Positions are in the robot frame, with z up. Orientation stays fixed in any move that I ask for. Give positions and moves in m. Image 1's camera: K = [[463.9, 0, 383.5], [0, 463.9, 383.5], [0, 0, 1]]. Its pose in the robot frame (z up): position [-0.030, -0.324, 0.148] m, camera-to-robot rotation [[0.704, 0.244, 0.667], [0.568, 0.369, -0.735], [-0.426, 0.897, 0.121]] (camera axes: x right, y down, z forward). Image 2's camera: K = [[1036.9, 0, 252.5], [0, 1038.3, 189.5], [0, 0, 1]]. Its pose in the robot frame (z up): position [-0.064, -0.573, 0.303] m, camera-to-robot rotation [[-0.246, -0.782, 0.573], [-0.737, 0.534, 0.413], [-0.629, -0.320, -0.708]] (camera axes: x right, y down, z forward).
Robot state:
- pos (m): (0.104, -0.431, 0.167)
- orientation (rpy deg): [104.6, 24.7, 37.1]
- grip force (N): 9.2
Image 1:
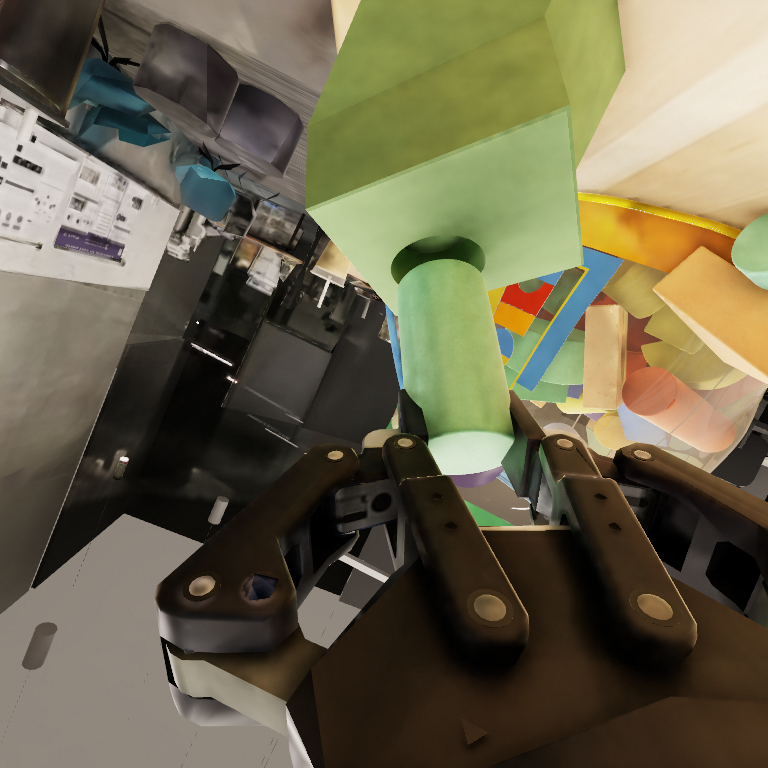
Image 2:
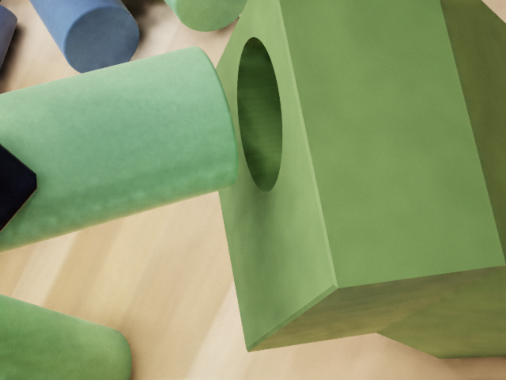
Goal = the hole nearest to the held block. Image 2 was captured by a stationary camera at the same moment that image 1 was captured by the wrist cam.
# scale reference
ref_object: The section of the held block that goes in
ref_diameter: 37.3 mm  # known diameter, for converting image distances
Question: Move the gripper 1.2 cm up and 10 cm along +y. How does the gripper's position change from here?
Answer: (0.000, 0.100, 0.012)
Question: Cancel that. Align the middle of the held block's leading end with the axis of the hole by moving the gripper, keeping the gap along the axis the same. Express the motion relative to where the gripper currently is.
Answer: (-0.001, 0.000, 0.000)
